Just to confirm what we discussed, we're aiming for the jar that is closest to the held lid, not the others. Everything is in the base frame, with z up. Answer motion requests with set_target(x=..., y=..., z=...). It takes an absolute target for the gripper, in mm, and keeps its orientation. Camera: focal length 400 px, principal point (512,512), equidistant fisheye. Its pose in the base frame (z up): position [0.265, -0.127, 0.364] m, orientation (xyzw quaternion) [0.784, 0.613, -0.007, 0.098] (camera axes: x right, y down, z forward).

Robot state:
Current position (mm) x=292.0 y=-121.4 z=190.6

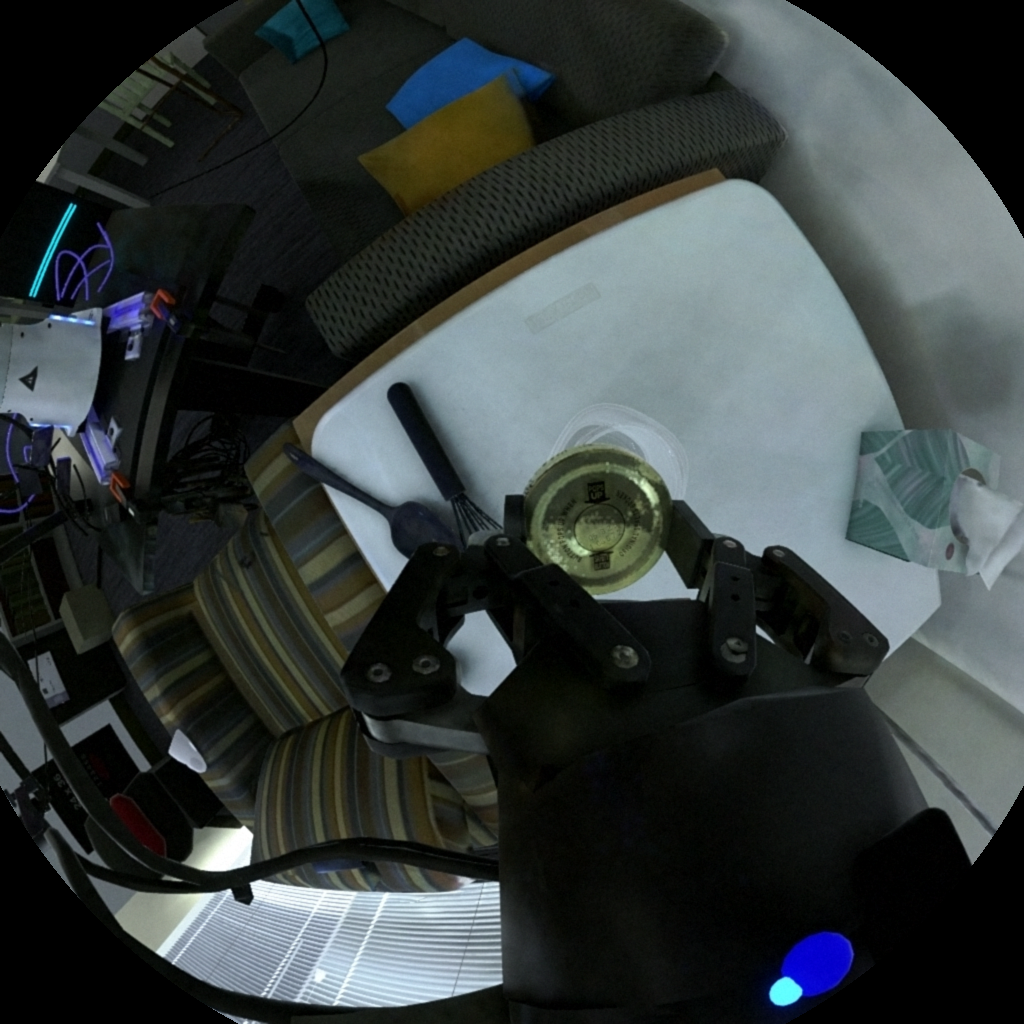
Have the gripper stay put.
set_target(x=292.0, y=-121.4, z=190.6)

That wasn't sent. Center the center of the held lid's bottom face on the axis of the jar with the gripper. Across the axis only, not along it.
set_target(x=283.7, y=-101.7, z=190.6)
